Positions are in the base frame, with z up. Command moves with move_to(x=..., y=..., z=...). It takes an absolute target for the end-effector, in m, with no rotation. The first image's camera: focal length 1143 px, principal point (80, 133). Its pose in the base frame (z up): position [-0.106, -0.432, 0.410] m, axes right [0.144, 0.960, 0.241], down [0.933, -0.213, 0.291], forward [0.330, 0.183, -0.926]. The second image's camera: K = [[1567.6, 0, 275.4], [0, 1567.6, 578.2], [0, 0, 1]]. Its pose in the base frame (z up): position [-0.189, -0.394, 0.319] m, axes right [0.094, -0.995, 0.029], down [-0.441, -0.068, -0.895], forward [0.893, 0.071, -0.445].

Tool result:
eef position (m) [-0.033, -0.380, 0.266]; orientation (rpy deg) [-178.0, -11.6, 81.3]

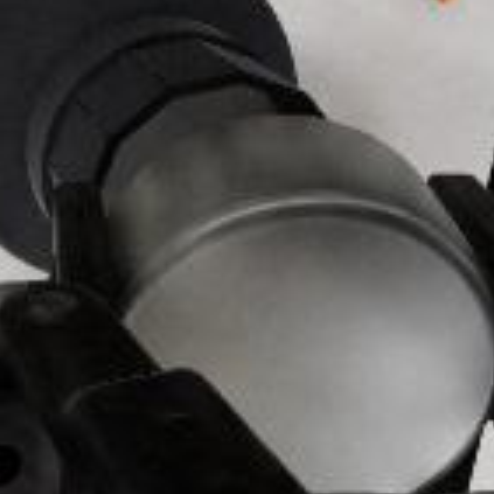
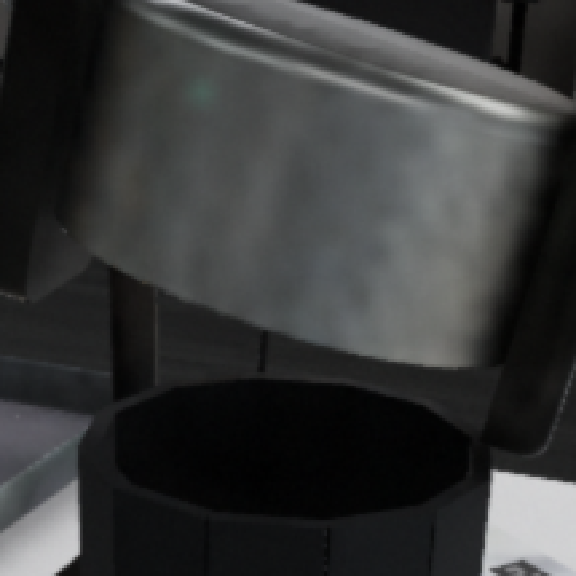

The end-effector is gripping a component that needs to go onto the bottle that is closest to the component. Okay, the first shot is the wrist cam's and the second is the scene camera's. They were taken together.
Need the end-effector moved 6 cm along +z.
move_to(x=-0.033, y=-0.380, z=0.326)

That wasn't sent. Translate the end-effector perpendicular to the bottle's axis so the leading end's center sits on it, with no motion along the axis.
move_to(x=-0.037, y=-0.380, z=0.266)
